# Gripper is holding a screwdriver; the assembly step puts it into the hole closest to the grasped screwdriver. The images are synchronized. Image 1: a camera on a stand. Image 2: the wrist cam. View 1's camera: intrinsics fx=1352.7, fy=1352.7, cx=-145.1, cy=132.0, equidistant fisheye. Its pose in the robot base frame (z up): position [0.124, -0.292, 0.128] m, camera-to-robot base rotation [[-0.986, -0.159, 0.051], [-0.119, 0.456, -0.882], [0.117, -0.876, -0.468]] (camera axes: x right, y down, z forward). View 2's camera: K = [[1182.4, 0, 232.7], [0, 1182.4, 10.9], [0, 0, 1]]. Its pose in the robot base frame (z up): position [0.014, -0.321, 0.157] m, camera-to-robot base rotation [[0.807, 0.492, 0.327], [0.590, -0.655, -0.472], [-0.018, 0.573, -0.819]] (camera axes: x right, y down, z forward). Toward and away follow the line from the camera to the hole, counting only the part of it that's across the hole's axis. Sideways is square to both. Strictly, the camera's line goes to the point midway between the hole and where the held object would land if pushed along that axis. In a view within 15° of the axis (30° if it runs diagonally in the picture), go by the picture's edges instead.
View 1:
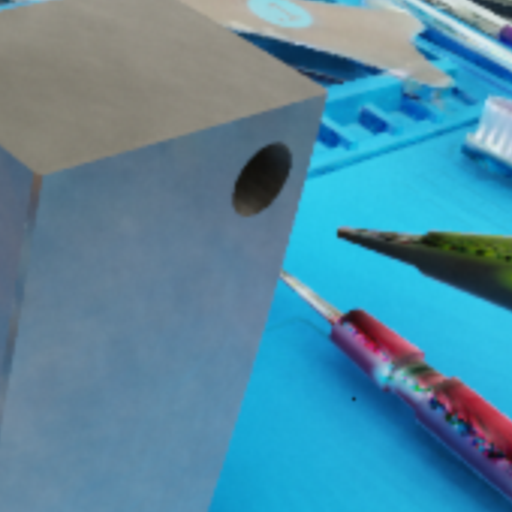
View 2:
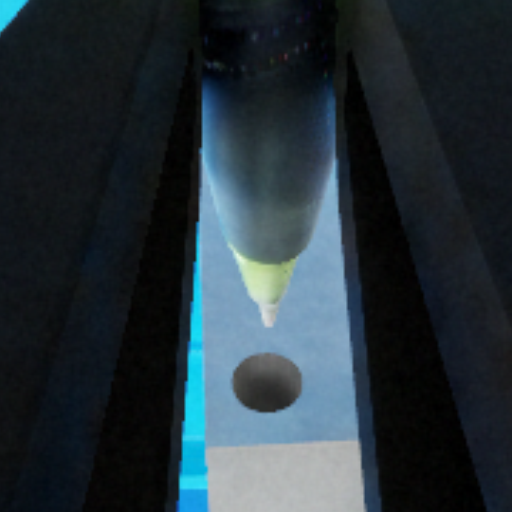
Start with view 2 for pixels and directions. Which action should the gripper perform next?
Tilt the screwdriver's rear end 19.6 degrees further from the camera, pivoting on its leading end. Then guide it straight in.
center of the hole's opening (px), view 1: x=262, y=180
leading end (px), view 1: x=339, y=232
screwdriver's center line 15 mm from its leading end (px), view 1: x=461, y=262
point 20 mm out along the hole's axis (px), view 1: x=402, y=278
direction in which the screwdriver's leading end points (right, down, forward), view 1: [-0.52, -0.14, 0.85]
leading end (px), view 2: x=269, y=322
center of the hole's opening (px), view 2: x=267, y=382
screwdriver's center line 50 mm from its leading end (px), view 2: x=266, y=102
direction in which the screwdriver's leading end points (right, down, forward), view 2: [0.03, 0.58, 0.81]
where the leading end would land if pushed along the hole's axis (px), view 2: x=269, y=384
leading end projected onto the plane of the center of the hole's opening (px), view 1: x=261, y=177
